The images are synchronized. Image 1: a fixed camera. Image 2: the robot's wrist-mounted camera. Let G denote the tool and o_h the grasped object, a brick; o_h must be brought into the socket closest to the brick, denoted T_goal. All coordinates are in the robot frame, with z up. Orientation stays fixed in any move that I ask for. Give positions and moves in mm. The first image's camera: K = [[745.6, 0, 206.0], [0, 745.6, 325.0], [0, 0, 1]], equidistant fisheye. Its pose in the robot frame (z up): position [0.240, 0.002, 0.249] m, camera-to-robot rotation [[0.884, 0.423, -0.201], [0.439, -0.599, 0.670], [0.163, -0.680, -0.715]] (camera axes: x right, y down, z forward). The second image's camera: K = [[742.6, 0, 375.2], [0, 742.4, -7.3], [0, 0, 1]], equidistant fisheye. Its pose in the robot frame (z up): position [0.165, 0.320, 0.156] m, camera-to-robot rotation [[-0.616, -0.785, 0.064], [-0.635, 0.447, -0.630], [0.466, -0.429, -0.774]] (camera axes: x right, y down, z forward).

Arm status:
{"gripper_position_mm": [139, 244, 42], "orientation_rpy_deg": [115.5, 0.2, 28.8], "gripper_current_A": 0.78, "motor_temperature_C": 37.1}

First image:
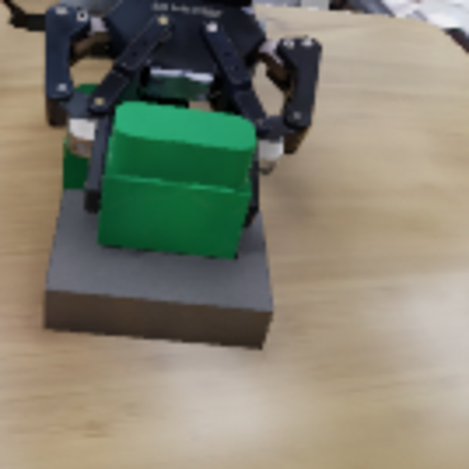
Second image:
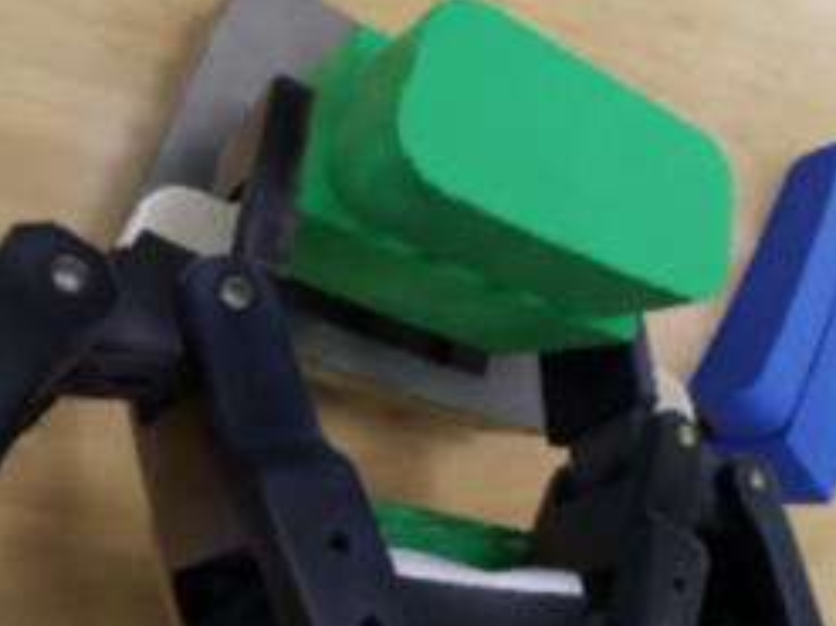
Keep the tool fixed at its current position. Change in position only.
[0, 0, 0]
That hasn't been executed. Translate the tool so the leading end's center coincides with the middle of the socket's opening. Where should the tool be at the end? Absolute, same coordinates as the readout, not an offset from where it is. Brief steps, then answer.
Now at [139, 244, 42]
Move by [0, 4, -3]
x: 139 + 0 = 139
y: 244 + 4 = 248
z: 42 - 3 = 39
Answer: [139, 248, 39]
